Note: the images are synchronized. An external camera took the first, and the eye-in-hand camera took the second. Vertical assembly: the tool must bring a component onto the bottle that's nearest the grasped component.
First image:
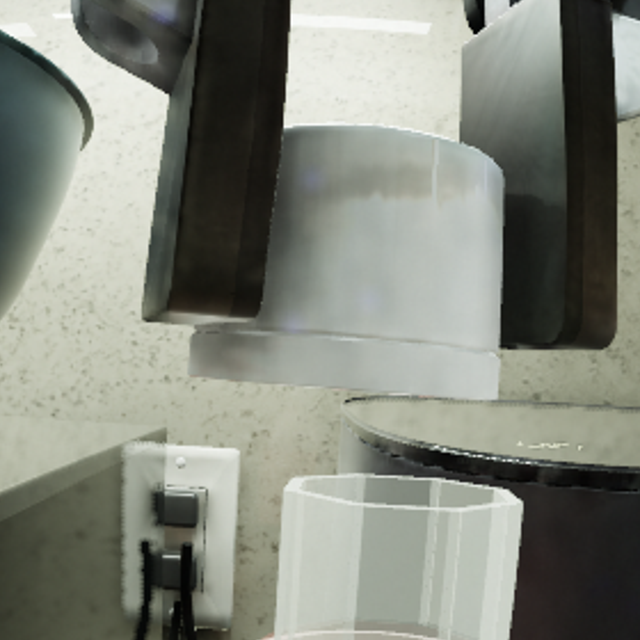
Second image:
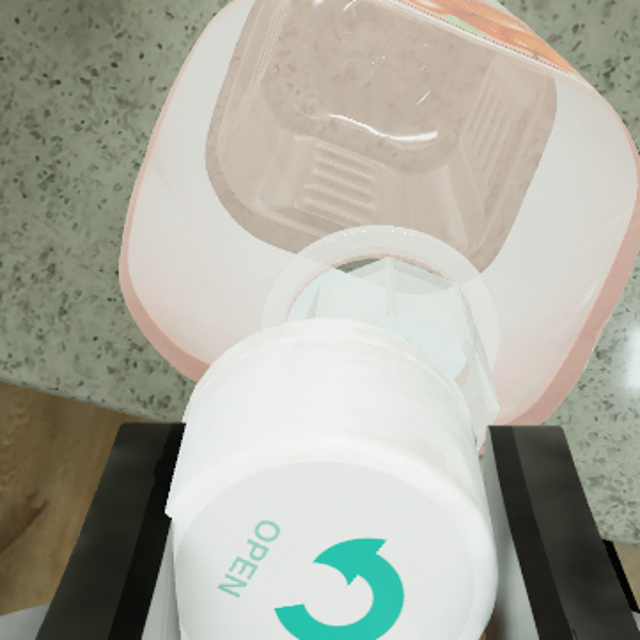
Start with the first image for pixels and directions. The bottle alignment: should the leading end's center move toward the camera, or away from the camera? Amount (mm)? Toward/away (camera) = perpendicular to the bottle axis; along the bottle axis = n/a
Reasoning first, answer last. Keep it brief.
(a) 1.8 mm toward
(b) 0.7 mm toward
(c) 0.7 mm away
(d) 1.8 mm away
The first image: leading end at (342, 389), bottle at (403, 490)
The second image: leading end at (328, 446), bottle at (391, 409)
Let g be the gap along the axis, d the offset away from the first image's camera, and s the offset to the right in the first image
s ≈ -6.8 mm
In the first image it looks 9.6 mm out along the axis: 0.99 g + 0.13 d + 0.01 s = 9.6
In the second image it looks 3.6 mm out along the axis: 0.47 g - 0.8 d + 0.38 s = 3.6
Solving: g = 10.0 mm, d = -1.8 mm
Answer: d

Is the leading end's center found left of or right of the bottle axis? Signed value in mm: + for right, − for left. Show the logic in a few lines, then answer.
Leading end at (342, 389), bottle at (403, 490)
Gap along the axis ≈ 10.0 mm
Pushed straight on, it lands at (336, 488)
Its miss has a component of 66.7 px left
Scale that way ≈ 9.84 px/mm
Offset = 66.7 / 9.84 = 6.8 mm
Answer: -6.8

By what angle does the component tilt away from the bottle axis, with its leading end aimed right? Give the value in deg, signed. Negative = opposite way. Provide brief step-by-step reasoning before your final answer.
Leading end at (342, 389)
20 mm back along its center line: (356, 192)
If it were straight, that would be at (351, 192)
The difference has a component of 4.2 px right
At about 9.81 px/mm, that's 4.2 / 9.81 = 0.4 mm
Its tail end leans asin(0.4 / 20) = 1° that way, so its leading end points left
Answer: -1
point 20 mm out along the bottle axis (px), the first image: (414, 294)
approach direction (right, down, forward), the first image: [-0.05, 1.00, 0.00]
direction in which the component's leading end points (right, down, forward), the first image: [-0.08, 1.00, 0.01]
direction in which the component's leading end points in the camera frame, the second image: [-0.01, -0.35, 0.94]
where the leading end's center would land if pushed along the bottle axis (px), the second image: (332, 401)

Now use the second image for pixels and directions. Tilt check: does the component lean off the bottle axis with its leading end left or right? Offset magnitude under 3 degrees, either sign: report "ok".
ok
